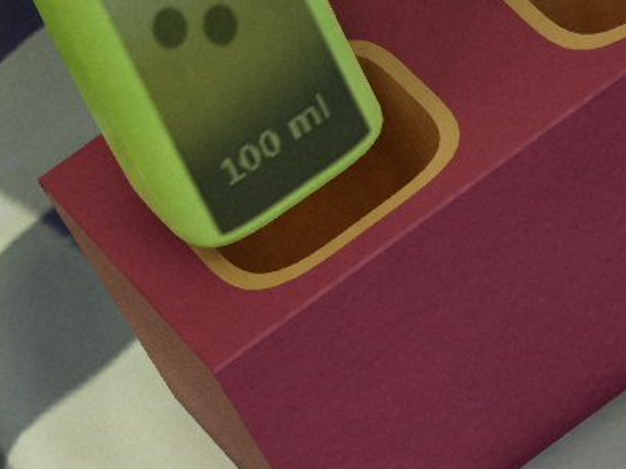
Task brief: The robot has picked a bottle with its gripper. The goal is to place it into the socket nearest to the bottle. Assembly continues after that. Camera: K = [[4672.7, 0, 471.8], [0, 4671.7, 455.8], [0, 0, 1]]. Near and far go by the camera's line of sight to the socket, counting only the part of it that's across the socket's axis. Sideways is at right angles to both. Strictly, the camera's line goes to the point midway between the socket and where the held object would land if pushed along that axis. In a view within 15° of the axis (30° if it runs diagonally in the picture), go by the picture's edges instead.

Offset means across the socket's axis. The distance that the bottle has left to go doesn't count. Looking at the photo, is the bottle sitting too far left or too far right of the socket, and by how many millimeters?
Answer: Too far left, 6 mm
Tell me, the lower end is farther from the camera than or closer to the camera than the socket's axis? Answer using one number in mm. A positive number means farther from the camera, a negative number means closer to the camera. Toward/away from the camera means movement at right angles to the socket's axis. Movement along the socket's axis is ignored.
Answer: 5
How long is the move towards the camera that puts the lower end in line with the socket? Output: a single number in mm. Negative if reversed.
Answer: 5
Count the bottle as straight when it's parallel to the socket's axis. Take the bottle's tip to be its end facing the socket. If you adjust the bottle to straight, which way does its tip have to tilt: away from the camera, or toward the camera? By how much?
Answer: Away from the camera, 3 degrees
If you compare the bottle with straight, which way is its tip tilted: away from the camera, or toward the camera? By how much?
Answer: Toward the camera, 3 degrees
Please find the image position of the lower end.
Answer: x=257, y=151
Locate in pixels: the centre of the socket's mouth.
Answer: x=305, y=162
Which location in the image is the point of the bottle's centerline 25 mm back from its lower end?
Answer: x=196, y=40
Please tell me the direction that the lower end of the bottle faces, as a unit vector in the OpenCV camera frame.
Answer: [0.36, 0.68, 0.64]
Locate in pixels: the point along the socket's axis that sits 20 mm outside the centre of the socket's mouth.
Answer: x=257, y=78
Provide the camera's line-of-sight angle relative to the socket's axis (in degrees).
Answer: 51°
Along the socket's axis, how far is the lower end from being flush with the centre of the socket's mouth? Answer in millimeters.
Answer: 3 mm
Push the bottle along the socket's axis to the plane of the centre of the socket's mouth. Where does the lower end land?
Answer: x=264, y=164
